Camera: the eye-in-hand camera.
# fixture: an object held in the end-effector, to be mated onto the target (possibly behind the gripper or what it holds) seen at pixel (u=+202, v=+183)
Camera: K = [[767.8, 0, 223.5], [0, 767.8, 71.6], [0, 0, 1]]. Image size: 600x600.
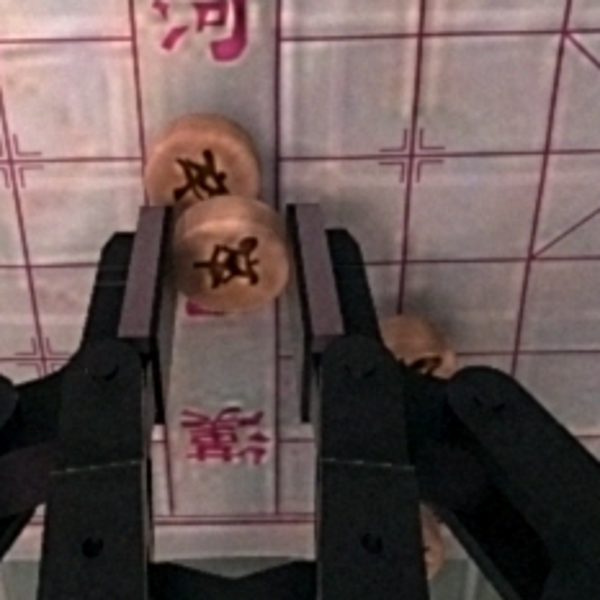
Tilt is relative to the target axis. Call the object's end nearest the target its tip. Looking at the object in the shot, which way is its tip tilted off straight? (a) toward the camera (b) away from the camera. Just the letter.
a
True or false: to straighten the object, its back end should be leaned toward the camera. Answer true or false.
true
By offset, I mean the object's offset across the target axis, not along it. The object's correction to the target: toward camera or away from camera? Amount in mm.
Toward camera, 11.4 mm.
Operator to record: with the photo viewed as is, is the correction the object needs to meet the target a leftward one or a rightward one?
Leftward
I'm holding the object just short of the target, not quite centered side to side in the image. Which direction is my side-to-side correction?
Leftward.
